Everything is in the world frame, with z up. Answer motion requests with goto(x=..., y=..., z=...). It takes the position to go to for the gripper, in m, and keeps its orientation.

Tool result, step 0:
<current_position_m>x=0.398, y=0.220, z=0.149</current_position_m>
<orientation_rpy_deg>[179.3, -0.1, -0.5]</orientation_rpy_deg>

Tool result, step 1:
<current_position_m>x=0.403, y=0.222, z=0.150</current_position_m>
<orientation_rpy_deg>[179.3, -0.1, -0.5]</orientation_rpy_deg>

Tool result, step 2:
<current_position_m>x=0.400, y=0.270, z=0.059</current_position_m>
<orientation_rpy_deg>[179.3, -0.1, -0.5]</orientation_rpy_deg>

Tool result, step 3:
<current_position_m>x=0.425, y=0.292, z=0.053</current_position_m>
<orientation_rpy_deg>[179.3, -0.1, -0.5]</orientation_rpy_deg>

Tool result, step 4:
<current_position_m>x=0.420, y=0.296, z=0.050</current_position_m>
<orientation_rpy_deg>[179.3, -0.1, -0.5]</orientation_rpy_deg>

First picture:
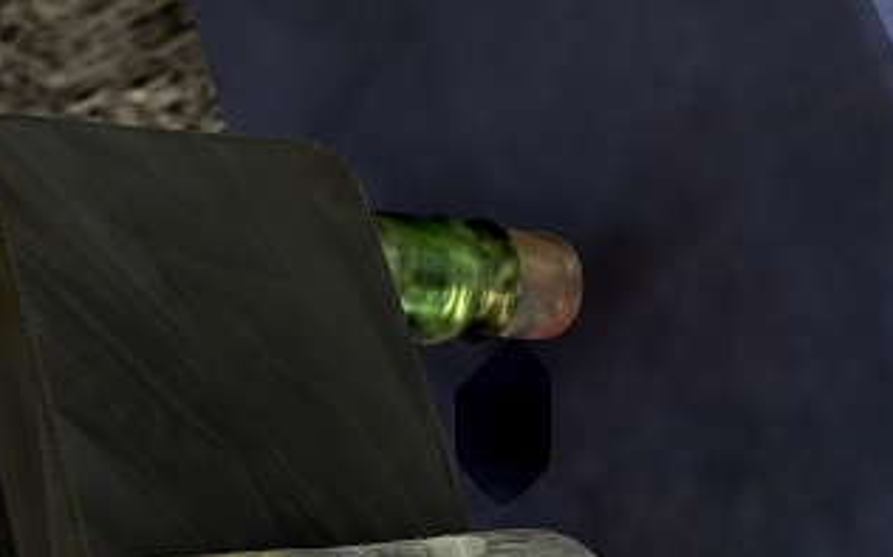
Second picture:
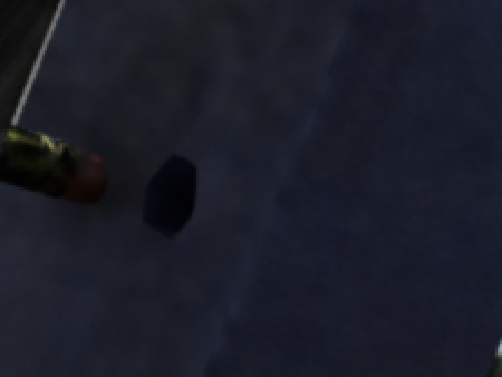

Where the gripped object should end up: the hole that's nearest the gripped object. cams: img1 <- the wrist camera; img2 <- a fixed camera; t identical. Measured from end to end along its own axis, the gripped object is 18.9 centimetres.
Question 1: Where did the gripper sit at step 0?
x=0.398, y=0.220, z=0.149
